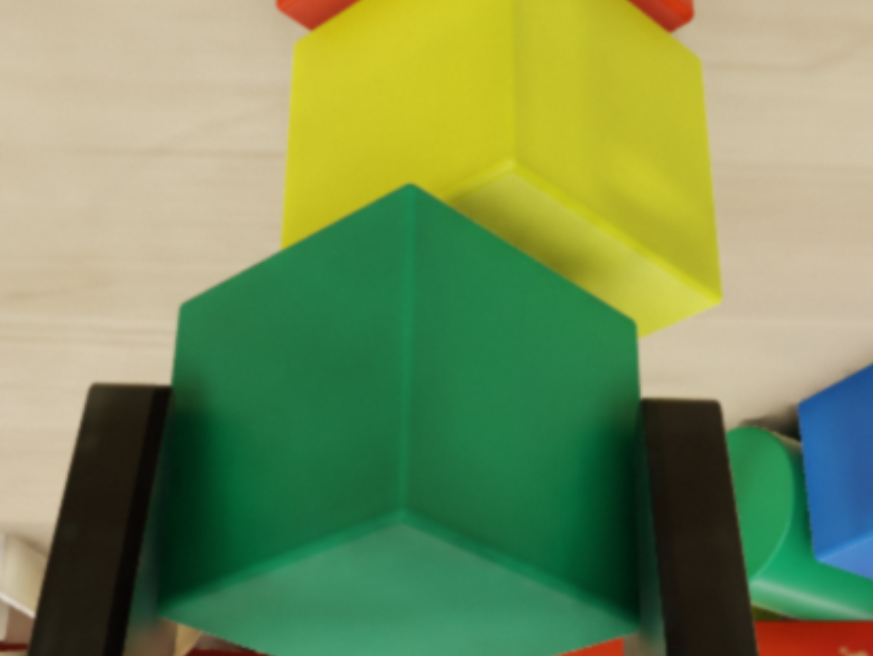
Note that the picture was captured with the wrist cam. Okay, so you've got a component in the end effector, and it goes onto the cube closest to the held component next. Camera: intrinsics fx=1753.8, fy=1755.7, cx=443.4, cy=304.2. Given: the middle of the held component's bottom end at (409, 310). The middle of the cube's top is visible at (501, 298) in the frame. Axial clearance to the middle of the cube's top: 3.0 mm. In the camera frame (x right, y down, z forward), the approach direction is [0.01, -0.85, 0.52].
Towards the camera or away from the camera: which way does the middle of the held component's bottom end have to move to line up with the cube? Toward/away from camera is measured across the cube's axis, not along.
Away
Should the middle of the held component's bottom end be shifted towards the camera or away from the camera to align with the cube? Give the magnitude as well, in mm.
2.8 mm away
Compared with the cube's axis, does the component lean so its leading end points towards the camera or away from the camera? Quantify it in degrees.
0.5° towards
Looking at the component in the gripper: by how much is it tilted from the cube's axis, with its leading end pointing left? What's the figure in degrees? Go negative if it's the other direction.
-0.4
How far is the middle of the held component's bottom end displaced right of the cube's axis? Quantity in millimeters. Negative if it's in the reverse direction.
-8.3
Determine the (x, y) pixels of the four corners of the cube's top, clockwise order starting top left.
(271, 289), (511, 162), (729, 306), (493, 406)
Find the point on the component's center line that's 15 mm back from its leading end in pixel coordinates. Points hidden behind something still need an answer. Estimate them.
(404, 462)
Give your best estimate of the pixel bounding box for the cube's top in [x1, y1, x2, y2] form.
[271, 162, 729, 406]
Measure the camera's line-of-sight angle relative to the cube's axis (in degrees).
58.3
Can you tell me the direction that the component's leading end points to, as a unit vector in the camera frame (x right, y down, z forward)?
[0.01, -0.86, 0.52]
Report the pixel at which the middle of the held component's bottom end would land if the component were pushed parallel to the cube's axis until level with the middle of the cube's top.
(409, 281)
